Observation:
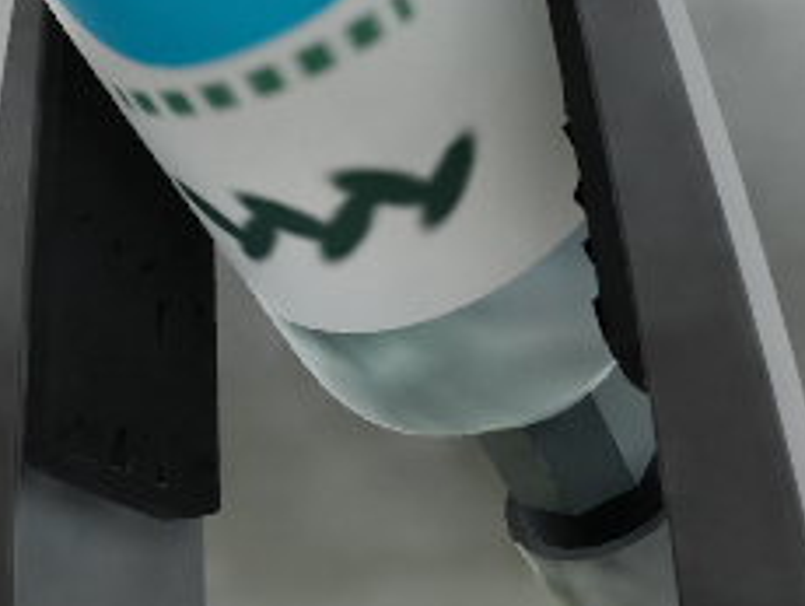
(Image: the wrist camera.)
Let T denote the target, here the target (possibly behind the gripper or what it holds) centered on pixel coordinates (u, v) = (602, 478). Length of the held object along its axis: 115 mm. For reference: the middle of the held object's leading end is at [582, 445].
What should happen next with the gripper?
Tilt the held object's tail end 8 deg away from the camera, pivoting on its leading end. Move the held object 1.5 mm toward the camera. Then push it straight in.
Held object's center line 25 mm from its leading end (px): [503, 304]
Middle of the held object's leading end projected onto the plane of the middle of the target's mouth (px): [596, 471]
